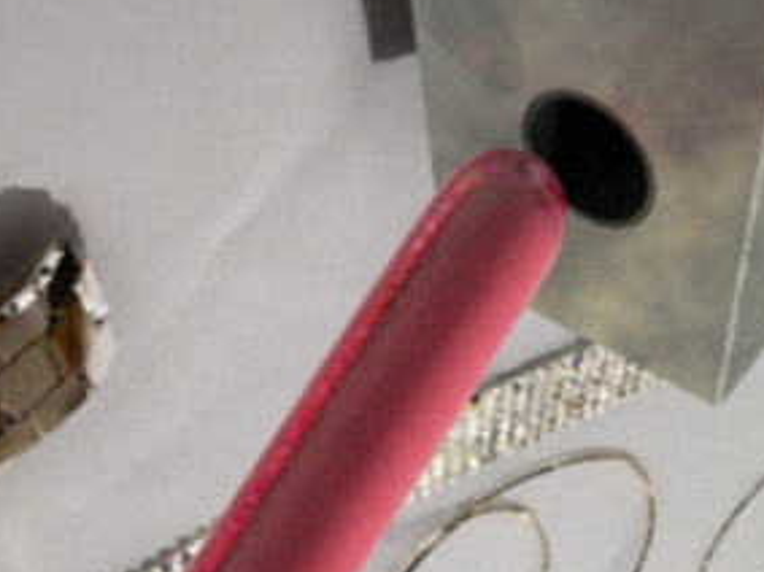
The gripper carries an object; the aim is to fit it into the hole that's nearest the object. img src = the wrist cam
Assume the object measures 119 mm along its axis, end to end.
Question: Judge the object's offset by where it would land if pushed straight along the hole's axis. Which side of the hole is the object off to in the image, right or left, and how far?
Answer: Left, 3.2 mm
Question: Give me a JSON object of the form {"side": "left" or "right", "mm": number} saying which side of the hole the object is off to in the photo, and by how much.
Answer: {"side": "left", "mm": 3.2}
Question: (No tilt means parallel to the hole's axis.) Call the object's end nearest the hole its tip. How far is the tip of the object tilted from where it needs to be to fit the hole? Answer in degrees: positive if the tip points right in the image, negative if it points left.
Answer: -8°
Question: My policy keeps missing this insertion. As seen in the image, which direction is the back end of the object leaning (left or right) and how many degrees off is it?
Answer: Right, 8 degrees
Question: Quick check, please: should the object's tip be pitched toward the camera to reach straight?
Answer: No
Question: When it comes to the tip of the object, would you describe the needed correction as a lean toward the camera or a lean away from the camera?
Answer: Away
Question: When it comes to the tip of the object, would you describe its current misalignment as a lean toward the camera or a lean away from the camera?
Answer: Toward
